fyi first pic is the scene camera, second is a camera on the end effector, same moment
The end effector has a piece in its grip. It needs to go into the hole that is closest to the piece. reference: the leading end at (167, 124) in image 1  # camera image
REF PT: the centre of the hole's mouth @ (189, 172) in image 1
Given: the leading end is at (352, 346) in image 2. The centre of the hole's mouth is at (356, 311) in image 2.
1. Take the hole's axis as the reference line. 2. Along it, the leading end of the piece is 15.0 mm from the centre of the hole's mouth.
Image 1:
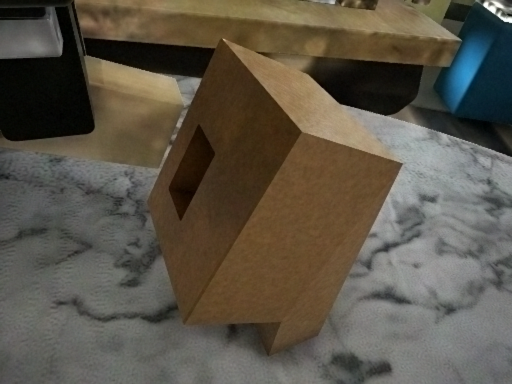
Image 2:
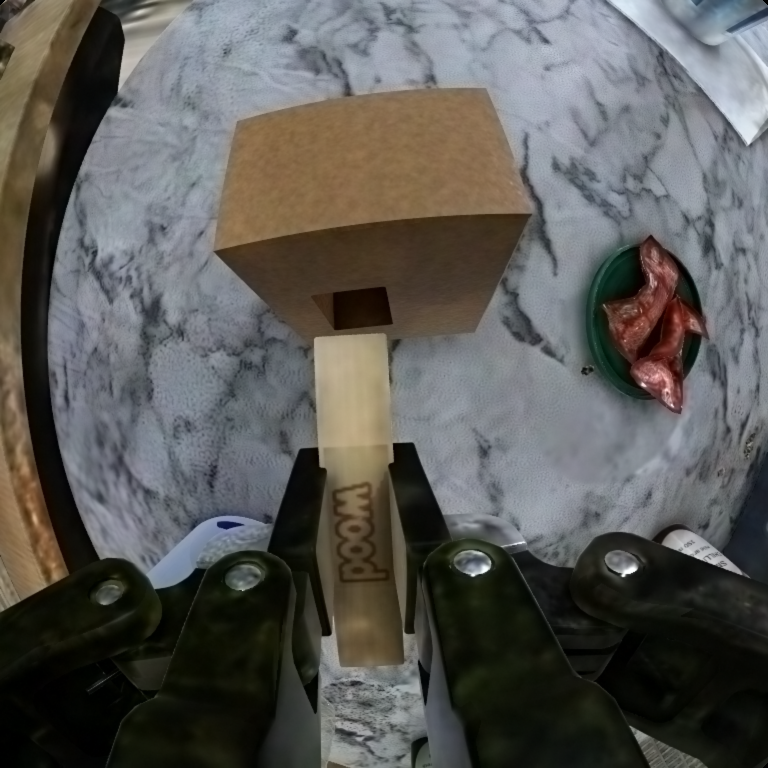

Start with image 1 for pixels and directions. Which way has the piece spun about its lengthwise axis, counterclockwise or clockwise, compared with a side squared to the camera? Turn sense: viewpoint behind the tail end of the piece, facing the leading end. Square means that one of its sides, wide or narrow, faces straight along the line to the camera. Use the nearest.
Clockwise
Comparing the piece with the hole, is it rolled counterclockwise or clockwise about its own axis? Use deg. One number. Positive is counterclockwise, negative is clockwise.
-7
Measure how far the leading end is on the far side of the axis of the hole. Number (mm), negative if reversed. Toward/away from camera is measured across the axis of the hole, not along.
-8.5
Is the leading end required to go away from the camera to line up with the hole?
Yes
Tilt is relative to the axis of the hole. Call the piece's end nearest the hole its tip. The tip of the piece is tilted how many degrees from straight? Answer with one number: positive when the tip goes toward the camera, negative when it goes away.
+3°
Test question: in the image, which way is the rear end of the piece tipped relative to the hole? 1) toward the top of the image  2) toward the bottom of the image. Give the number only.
2
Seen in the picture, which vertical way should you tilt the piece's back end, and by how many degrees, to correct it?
Up, 3°
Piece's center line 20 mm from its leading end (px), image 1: (100, 111)
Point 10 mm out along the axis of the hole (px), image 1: (163, 167)
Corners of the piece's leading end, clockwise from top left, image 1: (176, 77), (185, 105), (158, 170), (152, 141)
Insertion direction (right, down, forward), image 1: [0.81, 0.15, 0.57]
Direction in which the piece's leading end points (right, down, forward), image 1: [0.85, 0.11, 0.52]
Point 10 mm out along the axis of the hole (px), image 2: (358, 344)
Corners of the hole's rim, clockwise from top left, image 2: (310, 295), (385, 286), (393, 324), (334, 330)
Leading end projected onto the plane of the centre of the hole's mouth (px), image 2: (349, 288)
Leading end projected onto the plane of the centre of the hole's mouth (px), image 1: (209, 135)
